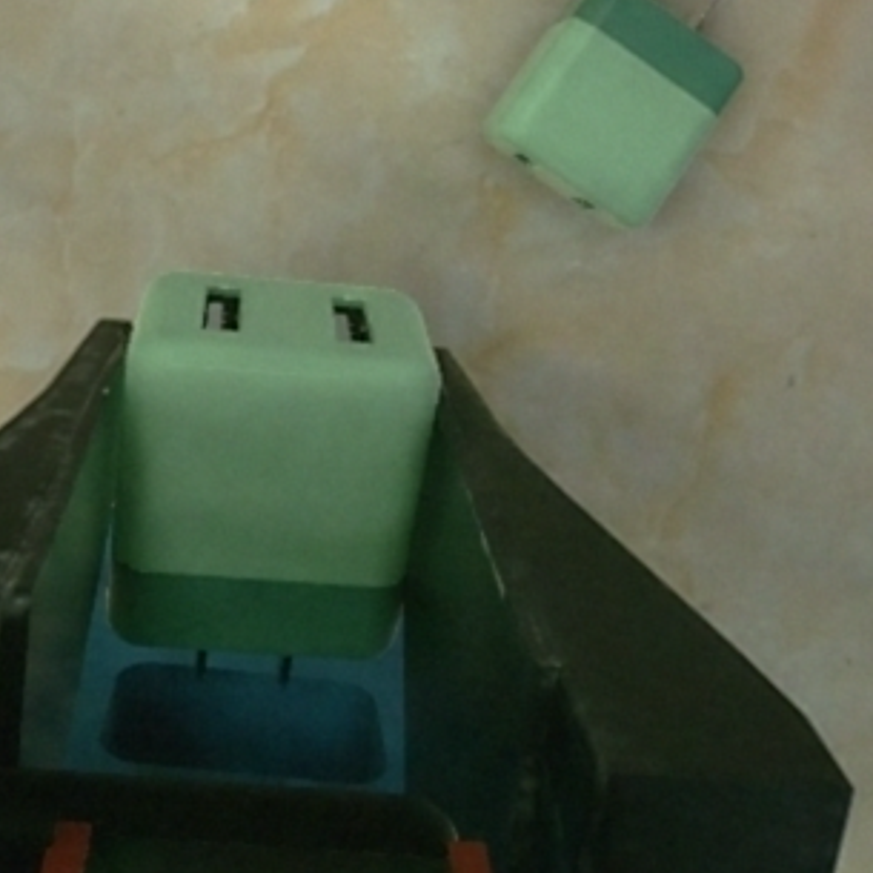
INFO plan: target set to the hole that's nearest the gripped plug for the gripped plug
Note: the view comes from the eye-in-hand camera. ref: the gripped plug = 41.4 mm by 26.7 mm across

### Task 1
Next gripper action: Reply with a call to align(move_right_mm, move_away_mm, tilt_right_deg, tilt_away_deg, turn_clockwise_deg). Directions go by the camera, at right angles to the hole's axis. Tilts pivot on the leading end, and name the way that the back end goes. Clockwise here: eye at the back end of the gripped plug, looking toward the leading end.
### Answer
align(1.5, 1.8, 0, 19, 2)
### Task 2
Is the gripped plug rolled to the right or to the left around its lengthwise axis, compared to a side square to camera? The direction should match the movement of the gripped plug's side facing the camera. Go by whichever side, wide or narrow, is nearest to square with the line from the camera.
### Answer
right
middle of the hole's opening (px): (245, 717)
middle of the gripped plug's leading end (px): (240, 677)
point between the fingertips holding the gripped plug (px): (269, 418)
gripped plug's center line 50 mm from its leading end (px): (277, 389)
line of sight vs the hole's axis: 62 deg
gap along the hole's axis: 6.8 mm
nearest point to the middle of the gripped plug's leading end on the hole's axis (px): (251, 672)
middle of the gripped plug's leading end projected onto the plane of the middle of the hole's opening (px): (235, 723)
